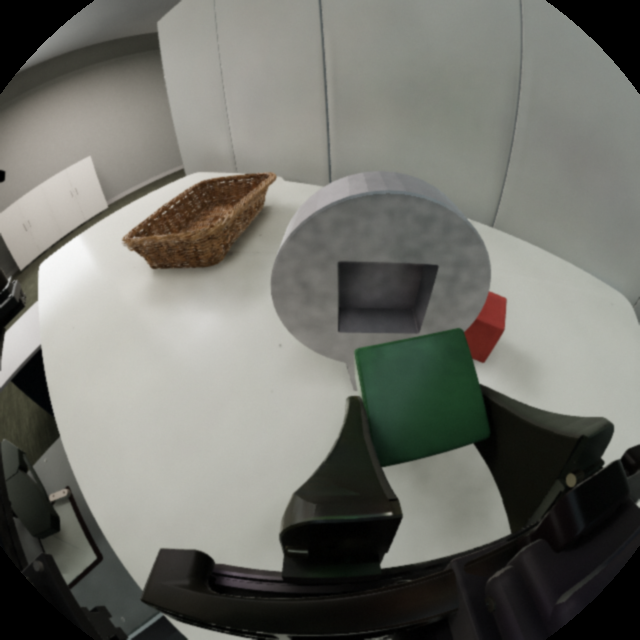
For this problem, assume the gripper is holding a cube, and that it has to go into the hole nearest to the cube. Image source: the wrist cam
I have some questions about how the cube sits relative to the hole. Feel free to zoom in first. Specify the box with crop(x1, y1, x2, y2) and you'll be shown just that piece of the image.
crop(310, 240, 580, 510)
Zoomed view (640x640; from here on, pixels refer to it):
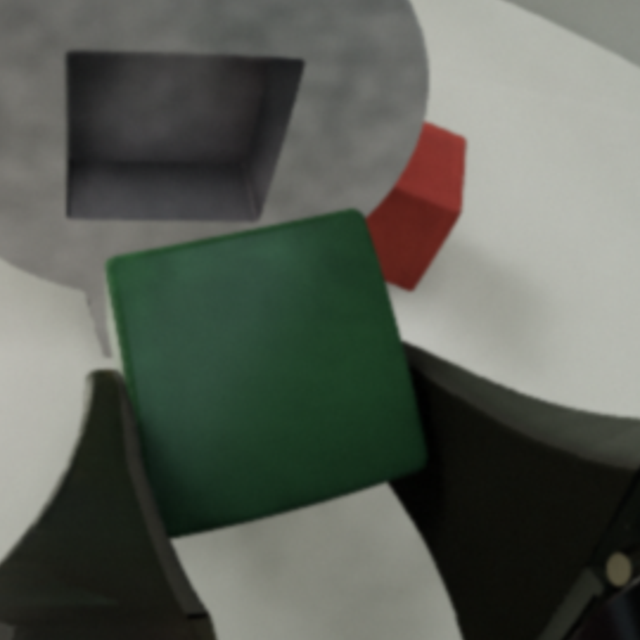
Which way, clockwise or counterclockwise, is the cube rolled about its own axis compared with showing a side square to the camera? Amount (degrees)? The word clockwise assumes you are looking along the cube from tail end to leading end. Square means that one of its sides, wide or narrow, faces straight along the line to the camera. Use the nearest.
Clockwise, 13 degrees
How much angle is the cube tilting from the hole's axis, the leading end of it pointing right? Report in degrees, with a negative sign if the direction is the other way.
-6
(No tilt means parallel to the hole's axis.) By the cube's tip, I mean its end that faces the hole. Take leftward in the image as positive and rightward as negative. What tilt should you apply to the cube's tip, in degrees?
-6°
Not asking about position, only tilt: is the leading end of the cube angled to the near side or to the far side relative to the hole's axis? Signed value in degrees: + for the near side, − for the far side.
21
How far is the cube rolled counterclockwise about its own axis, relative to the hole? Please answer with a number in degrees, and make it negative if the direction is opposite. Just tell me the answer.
5
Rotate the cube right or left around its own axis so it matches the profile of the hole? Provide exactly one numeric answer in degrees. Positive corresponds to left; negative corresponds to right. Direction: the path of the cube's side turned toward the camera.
-5
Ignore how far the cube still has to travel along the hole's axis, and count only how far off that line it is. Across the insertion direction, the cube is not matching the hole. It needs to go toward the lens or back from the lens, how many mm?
Toward the lens, 8.3 mm.
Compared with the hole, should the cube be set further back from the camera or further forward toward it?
Further forward
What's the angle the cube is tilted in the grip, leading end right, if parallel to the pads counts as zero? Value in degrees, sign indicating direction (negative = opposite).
-6
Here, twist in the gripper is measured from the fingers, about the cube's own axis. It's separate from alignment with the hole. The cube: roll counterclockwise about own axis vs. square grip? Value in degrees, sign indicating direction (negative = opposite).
7
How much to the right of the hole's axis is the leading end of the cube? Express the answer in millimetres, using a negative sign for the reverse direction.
5.3
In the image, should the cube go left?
Yes
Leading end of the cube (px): (218, 270)
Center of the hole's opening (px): (176, 146)
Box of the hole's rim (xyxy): [65, 50, 306, 222]
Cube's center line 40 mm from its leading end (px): (259, 457)
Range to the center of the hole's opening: 15.2 cm
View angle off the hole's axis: 43 degrees
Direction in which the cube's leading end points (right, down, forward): [-0.14, -0.90, 0.42]
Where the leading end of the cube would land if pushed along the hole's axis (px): (201, 167)
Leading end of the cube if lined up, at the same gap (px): (190, 250)
